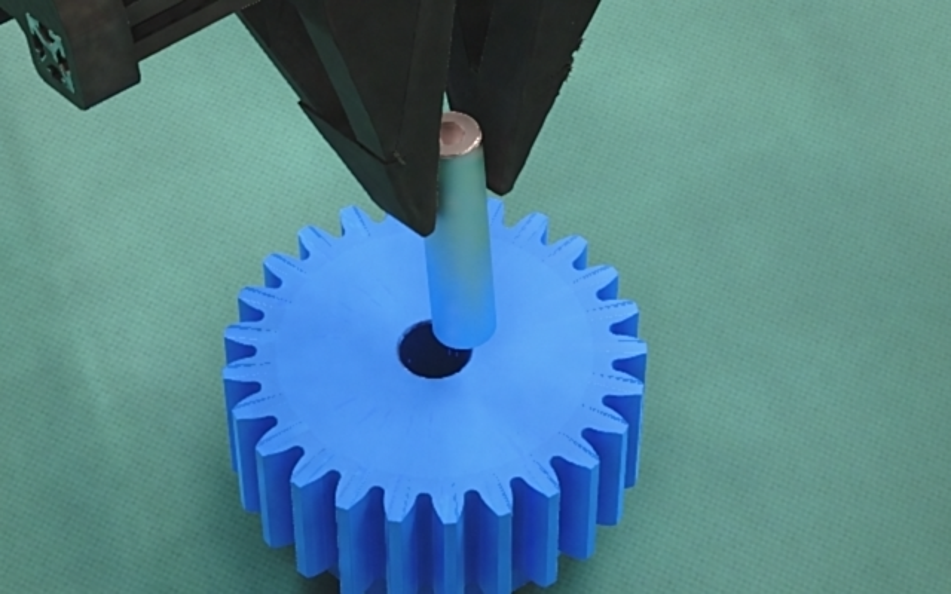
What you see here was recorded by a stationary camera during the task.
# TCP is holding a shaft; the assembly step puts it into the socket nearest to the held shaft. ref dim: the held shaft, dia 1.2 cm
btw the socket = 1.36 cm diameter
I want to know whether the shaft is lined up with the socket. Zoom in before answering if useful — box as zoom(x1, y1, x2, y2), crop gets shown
zoom(300, 100, 660, 460)
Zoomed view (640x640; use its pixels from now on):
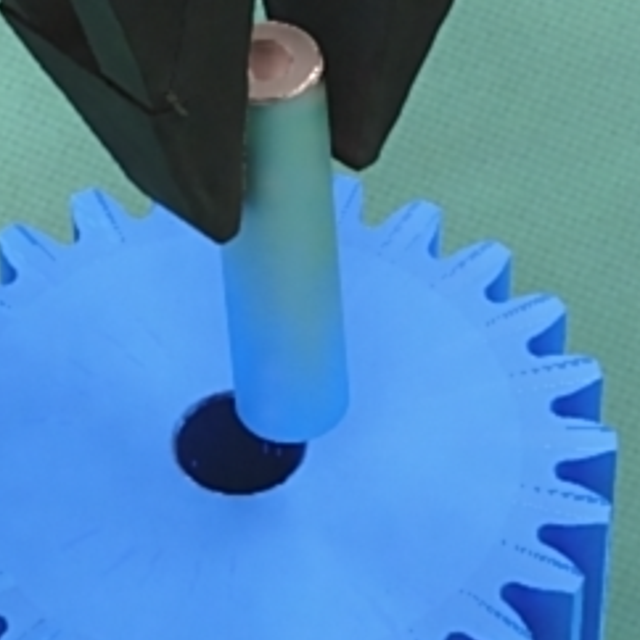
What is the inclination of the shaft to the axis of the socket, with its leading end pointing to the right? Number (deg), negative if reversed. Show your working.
Leading end at (293,403)
50 mm back along its center line: (262,60)
If it were straight, that would be at (292,81)
The difference has a component of 29.8 px to the left
At about 10.22 px/mm, that's 29.8 / 10.22 = 2.9 mm
Its top leans asin(2.9 / 50) = 3° that way, so its leading end points to the right
So: 3
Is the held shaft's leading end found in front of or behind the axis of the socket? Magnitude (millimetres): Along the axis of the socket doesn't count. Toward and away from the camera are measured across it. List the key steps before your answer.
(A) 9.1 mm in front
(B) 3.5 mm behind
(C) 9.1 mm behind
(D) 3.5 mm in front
Leading end at (293,403), socket at (239,442)
Gap along the axis ≈ 10.9 mm
Pushed straight in, it lands at (293,467)
Its miss has a component of 25.6 px toward the viewer
Scale that way ≈ 7.29 px/mm
Offset = 25.6 / 7.29 = 3.5 mm
So: D
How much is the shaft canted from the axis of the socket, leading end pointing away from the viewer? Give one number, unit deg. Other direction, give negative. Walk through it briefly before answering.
If it were straight, the shaft would be seen about 39° from end-on
It's seen about 43° from end-on
Its top leans 43 - 39 = 4° away from the viewer, so its leading end points toward the viewer
So: -4
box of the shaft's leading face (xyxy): [236, 361, 350, 445]
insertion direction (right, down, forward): [0.00, 0.64, 0.77]
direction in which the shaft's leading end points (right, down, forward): [0.06, 0.68, 0.73]
